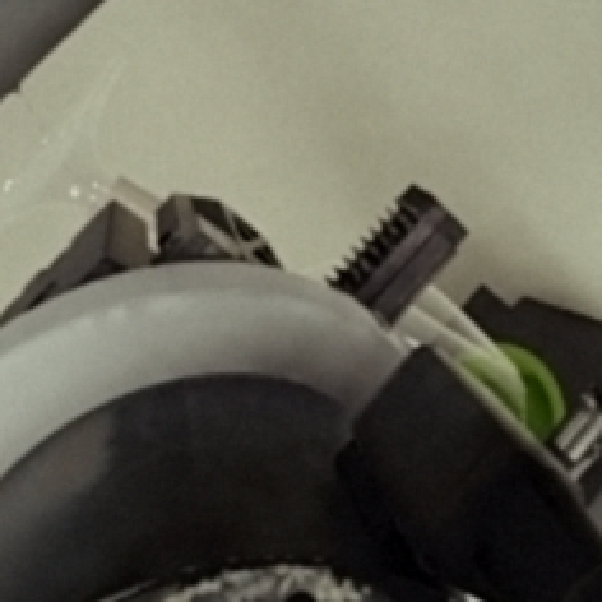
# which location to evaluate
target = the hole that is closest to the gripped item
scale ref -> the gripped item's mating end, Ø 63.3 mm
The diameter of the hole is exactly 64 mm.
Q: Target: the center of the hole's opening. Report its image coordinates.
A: (480, 430)

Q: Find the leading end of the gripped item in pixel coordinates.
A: (466, 422)

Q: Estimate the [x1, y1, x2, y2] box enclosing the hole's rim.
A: [415, 353, 554, 522]

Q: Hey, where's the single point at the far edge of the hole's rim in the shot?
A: (428, 397)

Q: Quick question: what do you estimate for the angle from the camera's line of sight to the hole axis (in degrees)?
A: 36°

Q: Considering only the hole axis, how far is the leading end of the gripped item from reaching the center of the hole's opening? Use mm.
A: 9.1 mm

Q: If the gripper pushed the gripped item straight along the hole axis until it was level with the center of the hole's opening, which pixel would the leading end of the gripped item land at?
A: (478, 430)

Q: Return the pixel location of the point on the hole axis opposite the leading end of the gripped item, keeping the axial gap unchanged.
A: (468, 422)

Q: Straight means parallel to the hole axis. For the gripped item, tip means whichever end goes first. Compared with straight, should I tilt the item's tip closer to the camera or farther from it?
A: Farther from the camera.

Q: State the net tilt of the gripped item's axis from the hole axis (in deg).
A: 10°
